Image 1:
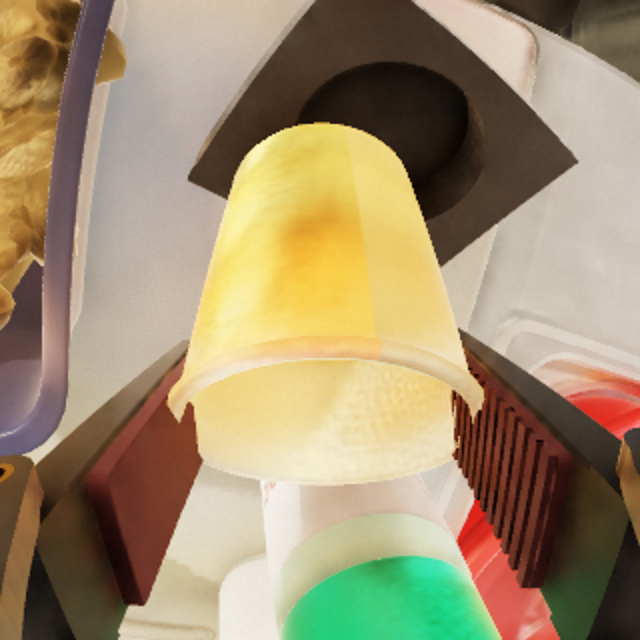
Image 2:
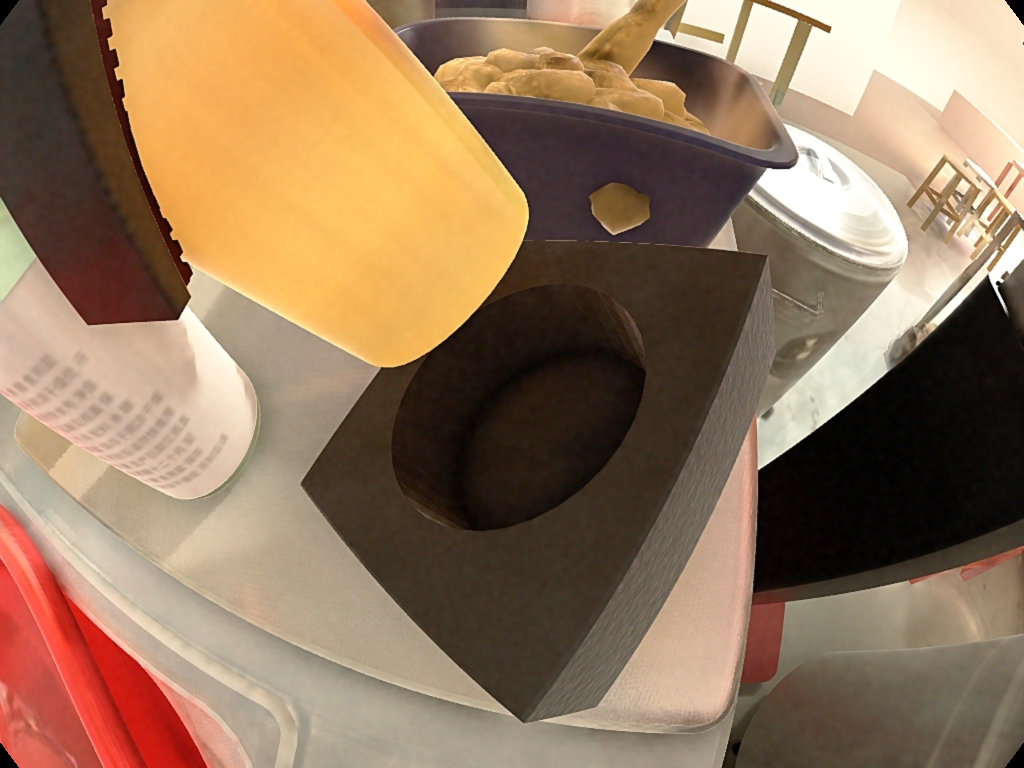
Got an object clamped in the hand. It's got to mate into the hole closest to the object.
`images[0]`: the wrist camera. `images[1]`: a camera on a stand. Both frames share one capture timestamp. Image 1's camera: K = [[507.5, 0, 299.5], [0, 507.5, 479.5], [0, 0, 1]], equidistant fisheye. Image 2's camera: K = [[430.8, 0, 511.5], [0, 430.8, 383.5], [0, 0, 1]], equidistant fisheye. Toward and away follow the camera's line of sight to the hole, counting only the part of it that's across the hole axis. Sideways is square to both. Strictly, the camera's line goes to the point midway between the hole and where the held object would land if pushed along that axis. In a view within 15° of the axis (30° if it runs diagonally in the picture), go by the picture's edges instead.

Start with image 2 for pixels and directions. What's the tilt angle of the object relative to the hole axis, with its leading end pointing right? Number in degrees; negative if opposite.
+8.6
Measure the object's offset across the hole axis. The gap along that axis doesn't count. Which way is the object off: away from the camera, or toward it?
away
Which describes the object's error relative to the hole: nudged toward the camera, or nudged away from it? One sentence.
It's nudged away from the camera.
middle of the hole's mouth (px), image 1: (390, 150)
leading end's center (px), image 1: (321, 191)
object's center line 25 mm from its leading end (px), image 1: (323, 256)
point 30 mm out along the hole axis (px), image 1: (401, 202)
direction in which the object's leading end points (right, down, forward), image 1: [0.01, -0.95, 0.31]
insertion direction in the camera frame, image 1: [0.04, -0.89, 0.46]
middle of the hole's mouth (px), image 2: (502, 389)
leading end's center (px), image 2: (441, 273)
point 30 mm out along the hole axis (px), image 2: (402, 279)
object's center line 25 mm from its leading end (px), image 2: (347, 193)
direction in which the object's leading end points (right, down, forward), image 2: [0.62, 0.48, 0.63]
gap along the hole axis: 17.4 mm
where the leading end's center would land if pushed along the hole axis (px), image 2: (486, 327)
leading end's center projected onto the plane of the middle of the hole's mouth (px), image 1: (322, 162)
